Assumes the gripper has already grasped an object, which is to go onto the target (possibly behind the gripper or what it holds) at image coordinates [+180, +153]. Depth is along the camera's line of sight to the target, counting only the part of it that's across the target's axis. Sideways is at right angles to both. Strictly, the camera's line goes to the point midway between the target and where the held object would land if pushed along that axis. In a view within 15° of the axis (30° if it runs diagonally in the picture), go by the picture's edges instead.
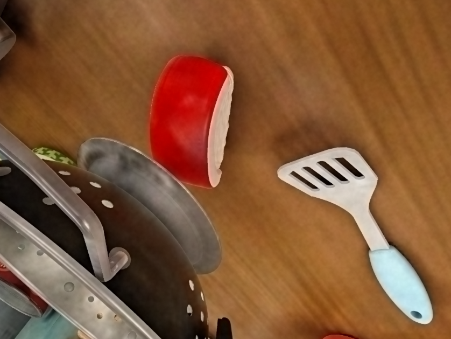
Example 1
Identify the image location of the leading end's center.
(146, 211)
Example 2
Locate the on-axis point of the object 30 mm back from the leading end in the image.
(84, 279)
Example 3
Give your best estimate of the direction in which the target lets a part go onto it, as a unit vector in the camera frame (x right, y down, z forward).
[0.42, -0.68, 0.60]
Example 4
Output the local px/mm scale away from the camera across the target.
1.7
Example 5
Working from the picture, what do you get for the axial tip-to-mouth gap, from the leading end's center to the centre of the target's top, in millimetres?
34.1 mm
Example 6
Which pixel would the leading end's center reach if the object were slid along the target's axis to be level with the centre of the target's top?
(188, 152)
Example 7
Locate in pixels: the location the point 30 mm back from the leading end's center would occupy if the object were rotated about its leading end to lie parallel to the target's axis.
(95, 283)
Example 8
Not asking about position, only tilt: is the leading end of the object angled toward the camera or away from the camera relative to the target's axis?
toward
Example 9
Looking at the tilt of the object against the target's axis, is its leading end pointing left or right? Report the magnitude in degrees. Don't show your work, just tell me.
right, 6.2°
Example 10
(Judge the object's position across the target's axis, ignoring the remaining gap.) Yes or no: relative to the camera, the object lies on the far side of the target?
No
